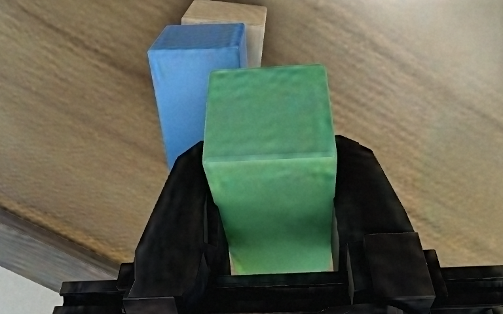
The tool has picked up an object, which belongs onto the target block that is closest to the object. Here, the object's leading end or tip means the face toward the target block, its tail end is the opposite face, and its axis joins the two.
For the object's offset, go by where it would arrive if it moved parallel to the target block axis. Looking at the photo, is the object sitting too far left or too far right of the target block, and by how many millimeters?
Too far right, 21.7 mm
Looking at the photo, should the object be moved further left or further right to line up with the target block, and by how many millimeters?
Further left, 21.7 mm
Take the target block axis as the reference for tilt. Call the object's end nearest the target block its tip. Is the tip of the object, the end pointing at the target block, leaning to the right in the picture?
No
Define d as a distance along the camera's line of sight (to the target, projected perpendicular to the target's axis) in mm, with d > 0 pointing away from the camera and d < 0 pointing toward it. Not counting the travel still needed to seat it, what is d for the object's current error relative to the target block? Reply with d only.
-11.4
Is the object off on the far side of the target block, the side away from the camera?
No
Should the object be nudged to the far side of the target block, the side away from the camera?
Yes
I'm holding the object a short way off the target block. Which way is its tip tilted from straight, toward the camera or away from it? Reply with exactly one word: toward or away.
toward
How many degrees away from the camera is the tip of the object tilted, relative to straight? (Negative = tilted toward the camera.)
-22.2°
